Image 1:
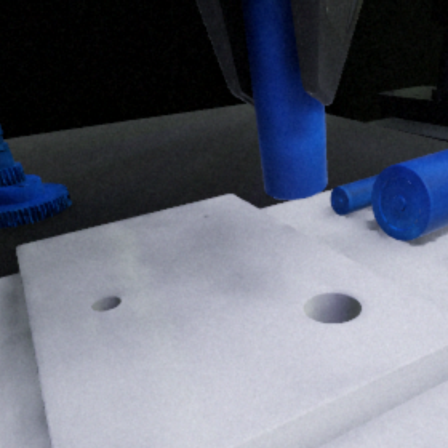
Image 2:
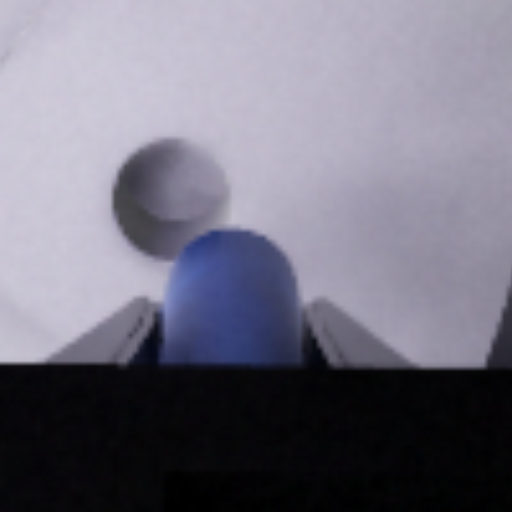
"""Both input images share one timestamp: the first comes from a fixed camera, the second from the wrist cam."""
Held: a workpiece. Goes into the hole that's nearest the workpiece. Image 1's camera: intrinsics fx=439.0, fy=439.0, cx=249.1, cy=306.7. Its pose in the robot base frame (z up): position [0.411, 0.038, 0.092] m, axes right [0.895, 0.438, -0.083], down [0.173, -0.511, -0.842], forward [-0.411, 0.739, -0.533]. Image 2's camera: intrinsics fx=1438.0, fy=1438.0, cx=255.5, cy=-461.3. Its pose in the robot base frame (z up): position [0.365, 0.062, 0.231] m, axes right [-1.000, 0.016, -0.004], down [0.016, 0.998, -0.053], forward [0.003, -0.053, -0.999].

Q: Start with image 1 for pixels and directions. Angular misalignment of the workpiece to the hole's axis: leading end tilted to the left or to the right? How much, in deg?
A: Right, 2°
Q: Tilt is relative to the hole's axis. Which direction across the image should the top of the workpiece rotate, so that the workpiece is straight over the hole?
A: Right
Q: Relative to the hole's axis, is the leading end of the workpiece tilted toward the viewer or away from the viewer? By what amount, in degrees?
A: Away, 5°
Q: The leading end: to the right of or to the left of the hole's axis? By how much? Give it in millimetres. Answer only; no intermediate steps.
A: Left, 9.8 mm
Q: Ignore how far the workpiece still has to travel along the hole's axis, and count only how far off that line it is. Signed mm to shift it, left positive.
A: -9.8 mm
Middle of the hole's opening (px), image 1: (331, 306)
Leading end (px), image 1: (295, 187)
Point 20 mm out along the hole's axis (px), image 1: (333, 245)
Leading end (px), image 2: (231, 298)
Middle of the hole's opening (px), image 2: (172, 200)
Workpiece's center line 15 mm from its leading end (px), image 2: (230, 350)
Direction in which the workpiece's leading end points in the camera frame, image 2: [-0.01, 0.15, 0.99]
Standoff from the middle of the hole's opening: 36.2 mm
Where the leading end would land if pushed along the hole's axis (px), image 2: (237, 177)
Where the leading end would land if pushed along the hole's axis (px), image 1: (299, 306)
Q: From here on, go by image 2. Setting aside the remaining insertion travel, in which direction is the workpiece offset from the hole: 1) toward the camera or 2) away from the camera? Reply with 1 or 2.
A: 1
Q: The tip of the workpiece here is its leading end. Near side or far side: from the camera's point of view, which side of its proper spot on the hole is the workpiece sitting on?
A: Near side
